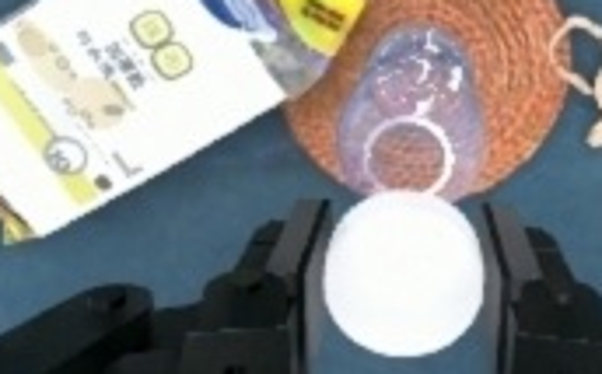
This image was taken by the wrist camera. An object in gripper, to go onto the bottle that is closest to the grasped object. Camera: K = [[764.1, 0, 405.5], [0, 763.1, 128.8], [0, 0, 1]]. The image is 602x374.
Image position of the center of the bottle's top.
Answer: (407, 159)

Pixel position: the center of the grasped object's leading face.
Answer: (404, 262)

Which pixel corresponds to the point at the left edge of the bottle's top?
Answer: (361, 154)

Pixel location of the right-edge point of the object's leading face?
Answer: (481, 270)

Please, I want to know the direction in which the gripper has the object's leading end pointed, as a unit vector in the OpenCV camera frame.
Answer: [0.01, -0.26, 0.97]

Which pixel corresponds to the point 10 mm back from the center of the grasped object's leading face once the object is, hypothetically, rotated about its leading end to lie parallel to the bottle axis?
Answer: (402, 285)

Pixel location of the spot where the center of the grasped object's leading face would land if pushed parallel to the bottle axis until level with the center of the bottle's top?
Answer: (416, 131)

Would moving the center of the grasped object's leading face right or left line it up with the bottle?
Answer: Left

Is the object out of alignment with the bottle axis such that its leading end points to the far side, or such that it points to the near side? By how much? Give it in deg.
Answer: 0°

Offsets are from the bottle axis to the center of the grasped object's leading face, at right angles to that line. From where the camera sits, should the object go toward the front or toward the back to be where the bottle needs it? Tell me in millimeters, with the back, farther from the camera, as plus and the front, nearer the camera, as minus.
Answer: +10.1 mm
